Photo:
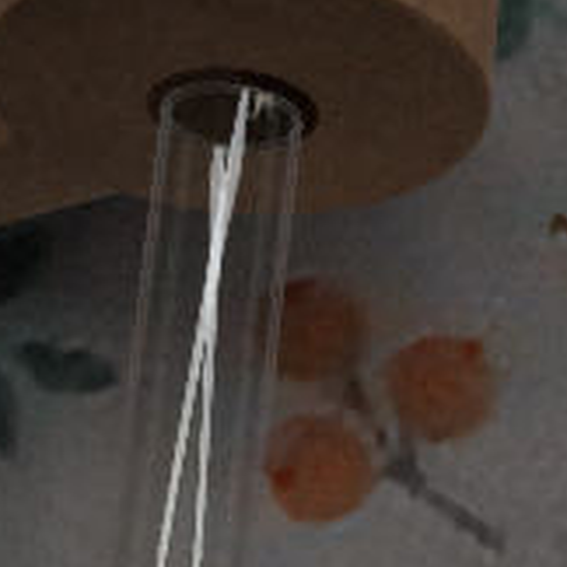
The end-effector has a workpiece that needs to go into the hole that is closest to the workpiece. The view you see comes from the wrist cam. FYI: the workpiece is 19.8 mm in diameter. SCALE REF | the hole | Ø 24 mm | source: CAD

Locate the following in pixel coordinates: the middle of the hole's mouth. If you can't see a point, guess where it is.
(232, 112)

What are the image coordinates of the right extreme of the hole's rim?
(318, 121)

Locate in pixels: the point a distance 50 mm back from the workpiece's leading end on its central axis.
(190, 470)

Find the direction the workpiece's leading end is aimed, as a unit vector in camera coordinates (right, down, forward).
[0.11, -0.99, 0.11]

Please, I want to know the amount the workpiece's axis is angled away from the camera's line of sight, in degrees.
65°

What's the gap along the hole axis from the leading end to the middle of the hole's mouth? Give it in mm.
1.2 mm

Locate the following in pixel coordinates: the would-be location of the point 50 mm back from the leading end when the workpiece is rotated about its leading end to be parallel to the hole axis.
(197, 469)

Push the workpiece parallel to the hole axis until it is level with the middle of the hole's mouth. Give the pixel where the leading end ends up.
(232, 106)

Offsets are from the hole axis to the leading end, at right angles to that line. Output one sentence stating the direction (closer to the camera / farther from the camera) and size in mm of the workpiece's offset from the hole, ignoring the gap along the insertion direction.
The workpiece is 1.7 mm closer to the camera.

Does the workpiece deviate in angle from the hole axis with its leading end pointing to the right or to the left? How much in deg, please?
Right, 1°

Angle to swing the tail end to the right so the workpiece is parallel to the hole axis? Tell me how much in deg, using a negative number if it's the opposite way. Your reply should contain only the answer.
1
